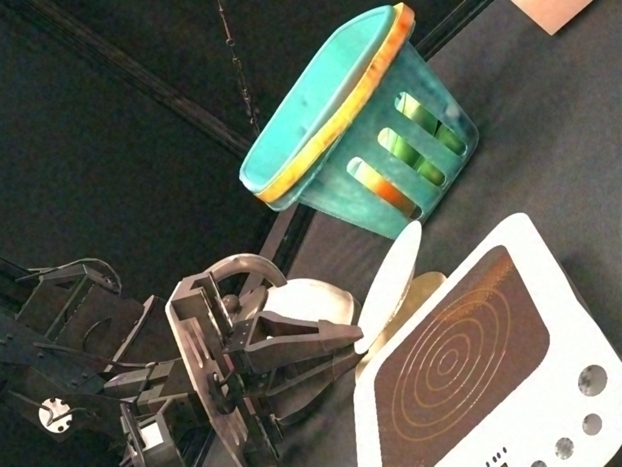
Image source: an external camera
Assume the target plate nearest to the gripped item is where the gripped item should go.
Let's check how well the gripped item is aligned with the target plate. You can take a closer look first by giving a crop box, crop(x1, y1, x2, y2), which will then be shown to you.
crop(240, 187, 520, 467)
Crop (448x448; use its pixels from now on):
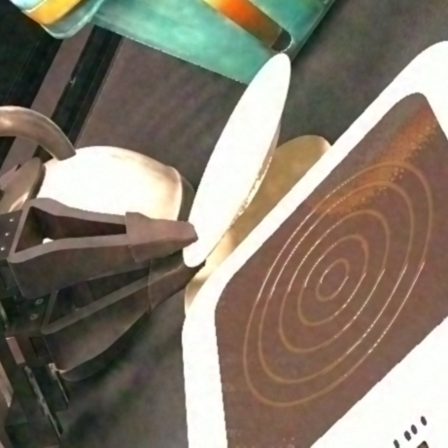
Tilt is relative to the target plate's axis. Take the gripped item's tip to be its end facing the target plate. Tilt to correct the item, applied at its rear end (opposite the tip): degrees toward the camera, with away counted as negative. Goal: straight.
9°
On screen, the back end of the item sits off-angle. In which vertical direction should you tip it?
Up
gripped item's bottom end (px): (253, 167)
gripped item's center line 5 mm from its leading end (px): (242, 162)
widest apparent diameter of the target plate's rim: 215 px
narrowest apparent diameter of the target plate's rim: 87 px
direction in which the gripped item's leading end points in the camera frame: [0.91, 0.42, 0.09]
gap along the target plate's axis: 16.6 mm
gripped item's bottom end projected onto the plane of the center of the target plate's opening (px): (283, 188)
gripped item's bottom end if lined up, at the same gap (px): (225, 211)
